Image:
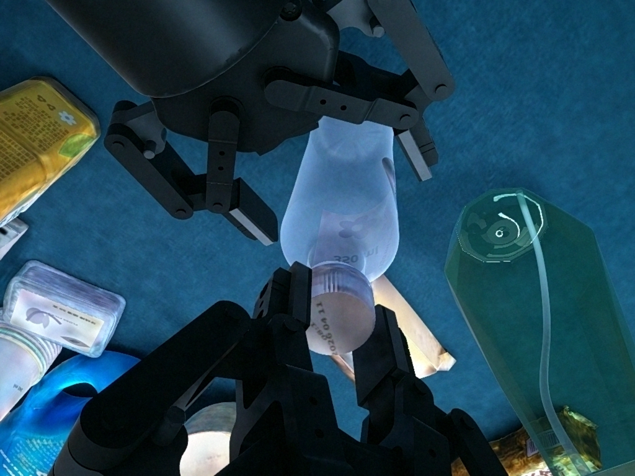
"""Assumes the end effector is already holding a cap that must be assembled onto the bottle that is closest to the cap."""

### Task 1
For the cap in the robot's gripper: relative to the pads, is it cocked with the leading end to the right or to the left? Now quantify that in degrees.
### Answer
0.3° left
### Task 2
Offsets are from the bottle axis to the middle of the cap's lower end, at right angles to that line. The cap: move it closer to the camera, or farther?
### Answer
Closer
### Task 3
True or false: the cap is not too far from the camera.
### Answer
False
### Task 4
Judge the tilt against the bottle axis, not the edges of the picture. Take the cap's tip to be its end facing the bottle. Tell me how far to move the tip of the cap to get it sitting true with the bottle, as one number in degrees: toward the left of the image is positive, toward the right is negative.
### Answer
-5.1°
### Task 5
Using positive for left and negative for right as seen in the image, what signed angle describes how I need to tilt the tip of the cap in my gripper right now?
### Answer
-5.1°
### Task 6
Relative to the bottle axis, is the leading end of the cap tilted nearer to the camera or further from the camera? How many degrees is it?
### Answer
6.0° further
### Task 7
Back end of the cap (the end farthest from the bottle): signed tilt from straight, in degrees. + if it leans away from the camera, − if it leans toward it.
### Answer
-6.0°
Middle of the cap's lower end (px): (332, 297)
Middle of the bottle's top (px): (333, 285)
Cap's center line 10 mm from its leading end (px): (334, 312)
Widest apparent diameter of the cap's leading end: 81 px
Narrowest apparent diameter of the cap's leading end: 67 px
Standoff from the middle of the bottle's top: 6 mm
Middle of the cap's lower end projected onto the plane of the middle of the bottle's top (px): (333, 288)
